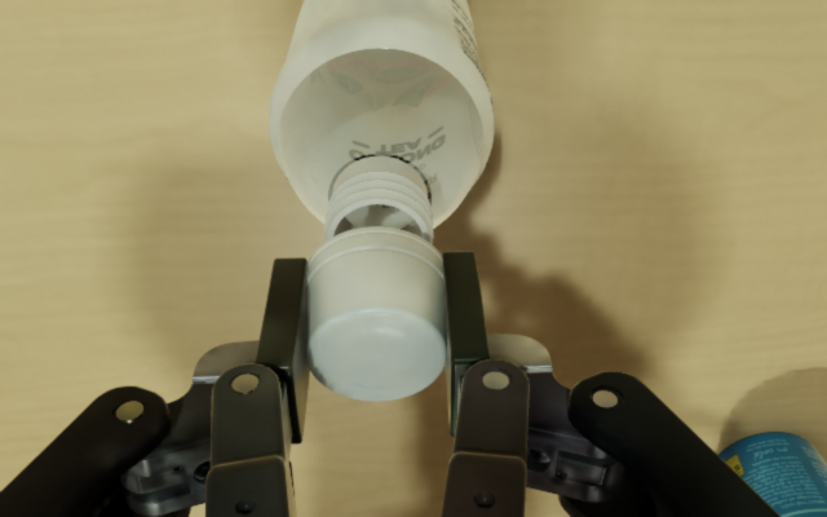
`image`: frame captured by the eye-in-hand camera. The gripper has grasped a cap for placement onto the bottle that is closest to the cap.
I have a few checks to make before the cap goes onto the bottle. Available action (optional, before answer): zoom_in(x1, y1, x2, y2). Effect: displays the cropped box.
zoom_in(290, 160, 540, 410)
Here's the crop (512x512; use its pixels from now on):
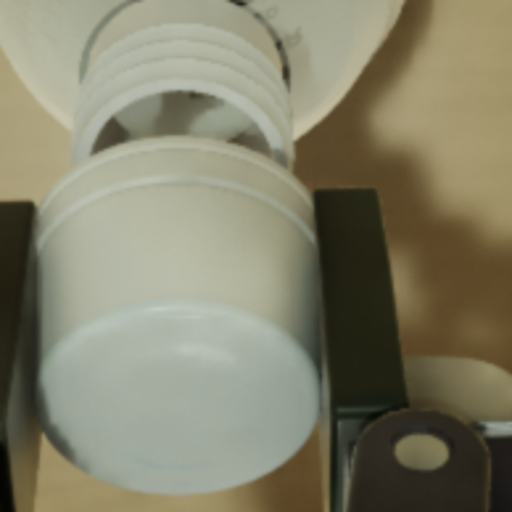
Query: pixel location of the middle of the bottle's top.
(181, 170)
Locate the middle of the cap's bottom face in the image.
(178, 247)
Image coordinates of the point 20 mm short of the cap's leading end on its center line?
(178, 384)
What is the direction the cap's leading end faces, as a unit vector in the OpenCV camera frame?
[-0.03, -0.68, 0.74]
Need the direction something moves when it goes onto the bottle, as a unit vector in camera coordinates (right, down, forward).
[-0.02, -0.56, 0.83]
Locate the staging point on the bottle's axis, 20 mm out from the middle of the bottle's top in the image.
(178, 271)
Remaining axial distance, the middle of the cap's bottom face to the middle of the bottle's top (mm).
15.2 mm
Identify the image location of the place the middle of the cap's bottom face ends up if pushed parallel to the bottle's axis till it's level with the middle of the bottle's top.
(181, 171)
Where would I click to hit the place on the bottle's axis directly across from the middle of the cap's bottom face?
(179, 246)
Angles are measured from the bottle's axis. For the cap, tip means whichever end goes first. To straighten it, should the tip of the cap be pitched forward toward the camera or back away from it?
The tip should be pitched back away from the camera.
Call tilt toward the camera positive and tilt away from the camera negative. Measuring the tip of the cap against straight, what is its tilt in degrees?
+8°
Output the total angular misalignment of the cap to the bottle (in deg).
8°
